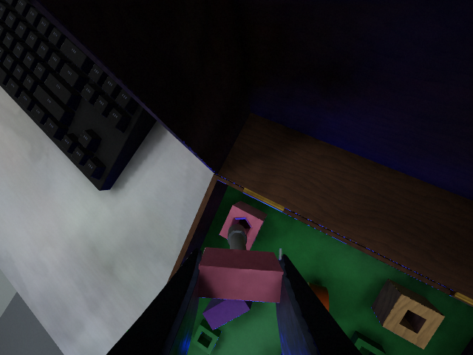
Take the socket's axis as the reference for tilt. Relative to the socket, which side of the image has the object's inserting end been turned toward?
Left
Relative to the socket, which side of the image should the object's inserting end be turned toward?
Right
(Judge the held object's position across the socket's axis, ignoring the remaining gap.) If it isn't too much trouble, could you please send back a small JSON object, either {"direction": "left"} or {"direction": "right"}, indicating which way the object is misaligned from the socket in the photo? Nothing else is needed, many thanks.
{"direction": "right"}
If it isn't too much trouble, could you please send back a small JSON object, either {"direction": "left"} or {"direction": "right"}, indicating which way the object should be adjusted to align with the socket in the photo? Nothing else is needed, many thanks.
{"direction": "left"}
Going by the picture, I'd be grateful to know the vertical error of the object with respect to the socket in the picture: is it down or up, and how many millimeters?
Up, 3.3 mm
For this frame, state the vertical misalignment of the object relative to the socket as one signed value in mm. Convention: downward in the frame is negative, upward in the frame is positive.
+3.3 mm
